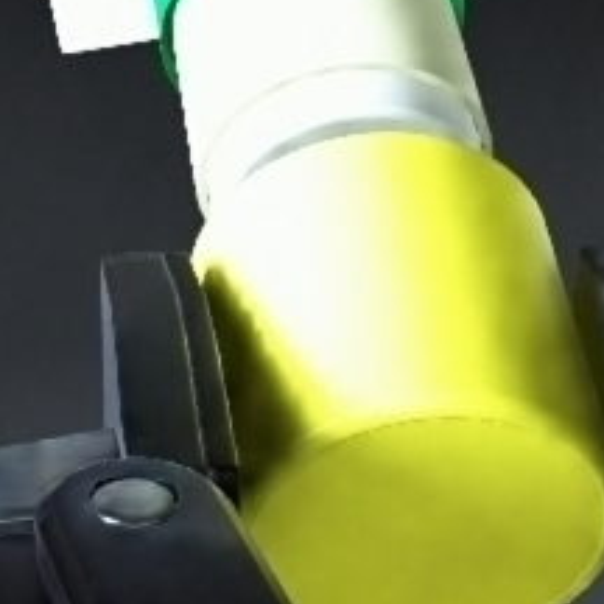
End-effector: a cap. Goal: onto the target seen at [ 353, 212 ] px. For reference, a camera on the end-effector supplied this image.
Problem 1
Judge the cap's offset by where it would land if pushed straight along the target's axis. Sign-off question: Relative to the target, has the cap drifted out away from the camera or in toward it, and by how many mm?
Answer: In toward the camera, 3 mm
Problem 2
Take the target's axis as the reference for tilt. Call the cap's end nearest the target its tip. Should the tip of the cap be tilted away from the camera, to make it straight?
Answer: No
